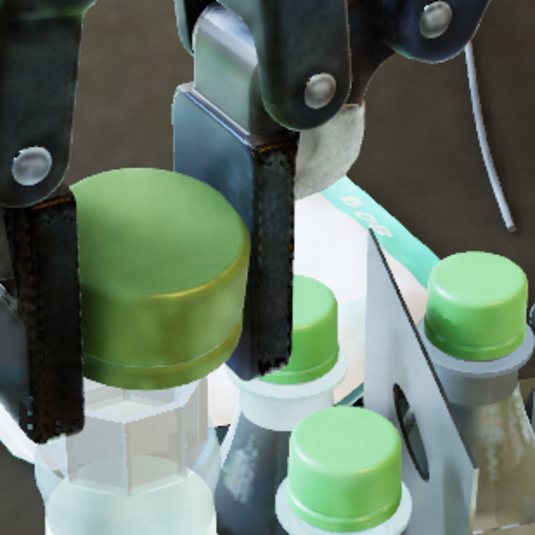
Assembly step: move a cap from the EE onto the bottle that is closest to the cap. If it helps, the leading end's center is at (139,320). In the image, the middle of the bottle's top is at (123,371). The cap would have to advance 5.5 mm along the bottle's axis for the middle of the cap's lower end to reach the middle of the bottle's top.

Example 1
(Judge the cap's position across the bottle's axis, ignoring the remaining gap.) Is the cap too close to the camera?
No.
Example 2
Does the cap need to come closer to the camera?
Yes.
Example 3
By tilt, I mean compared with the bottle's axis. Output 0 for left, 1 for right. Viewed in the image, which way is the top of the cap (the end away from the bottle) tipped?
1
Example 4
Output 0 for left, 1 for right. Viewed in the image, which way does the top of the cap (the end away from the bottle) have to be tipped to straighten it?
0
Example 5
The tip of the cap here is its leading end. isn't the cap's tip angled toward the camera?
no
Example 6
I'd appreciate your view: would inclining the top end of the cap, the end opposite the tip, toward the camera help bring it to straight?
No
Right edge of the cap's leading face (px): (241,321)
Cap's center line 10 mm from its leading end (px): (143,263)
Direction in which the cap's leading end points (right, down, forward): [-0.09, 0.75, 0.65]
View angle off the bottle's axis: 53°
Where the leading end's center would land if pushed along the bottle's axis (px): (141,353)
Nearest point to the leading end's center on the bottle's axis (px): (122,338)
